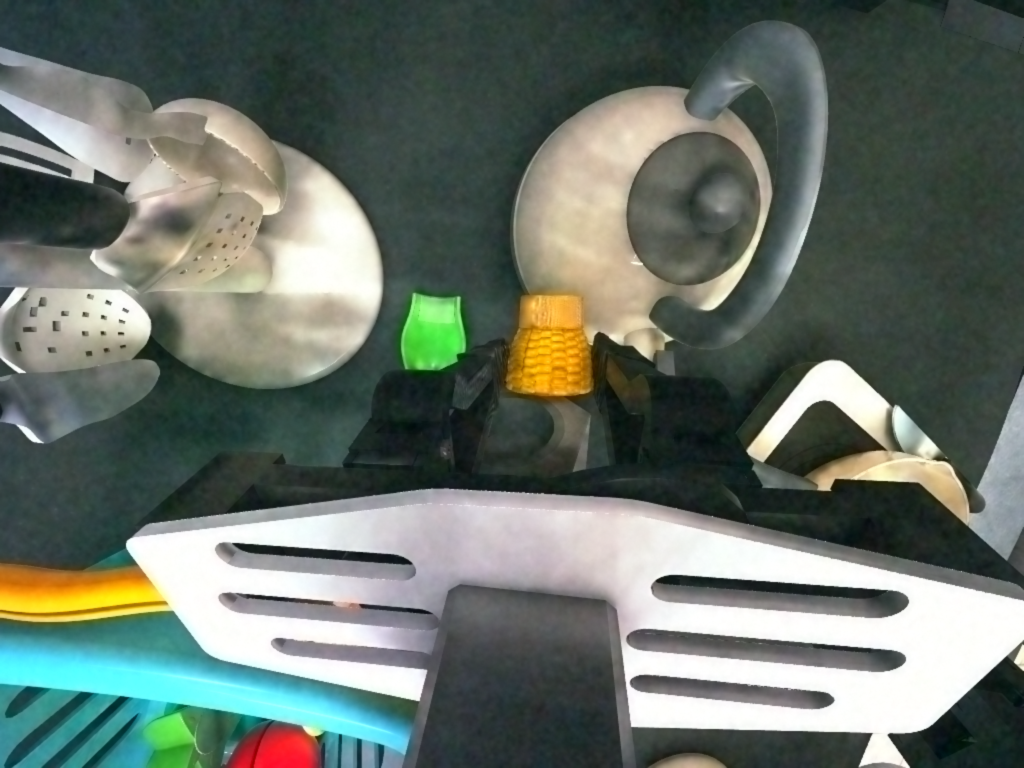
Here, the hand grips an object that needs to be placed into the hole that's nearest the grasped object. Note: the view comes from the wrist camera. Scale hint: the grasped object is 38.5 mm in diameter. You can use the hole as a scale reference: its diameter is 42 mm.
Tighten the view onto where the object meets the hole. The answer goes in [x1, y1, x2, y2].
[410, 300, 690, 580]
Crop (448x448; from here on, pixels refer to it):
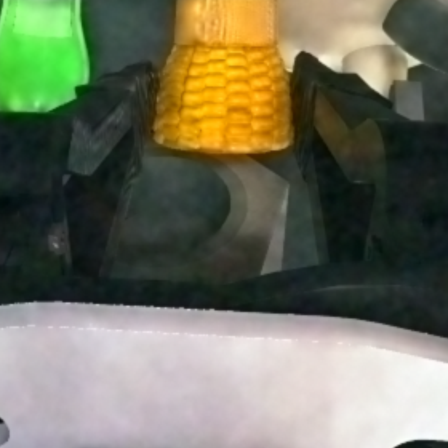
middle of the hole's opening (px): (160, 200)
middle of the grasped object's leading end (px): (222, 140)
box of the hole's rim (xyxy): [91, 156, 230, 253]
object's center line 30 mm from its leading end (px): (225, 29)
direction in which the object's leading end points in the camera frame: [-0.01, 0.98, 0.19]
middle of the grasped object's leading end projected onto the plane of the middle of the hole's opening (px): (222, 203)
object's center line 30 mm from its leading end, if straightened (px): (223, 44)

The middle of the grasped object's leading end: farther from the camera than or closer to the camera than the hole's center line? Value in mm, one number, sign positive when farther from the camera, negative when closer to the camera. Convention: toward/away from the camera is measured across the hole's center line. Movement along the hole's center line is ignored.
-2

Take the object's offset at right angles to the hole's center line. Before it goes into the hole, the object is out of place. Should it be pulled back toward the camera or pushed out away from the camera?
Pushed out

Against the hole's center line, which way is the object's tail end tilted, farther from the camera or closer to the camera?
farther

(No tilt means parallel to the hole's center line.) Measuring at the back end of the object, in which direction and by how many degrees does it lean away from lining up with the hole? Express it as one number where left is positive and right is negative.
-3°
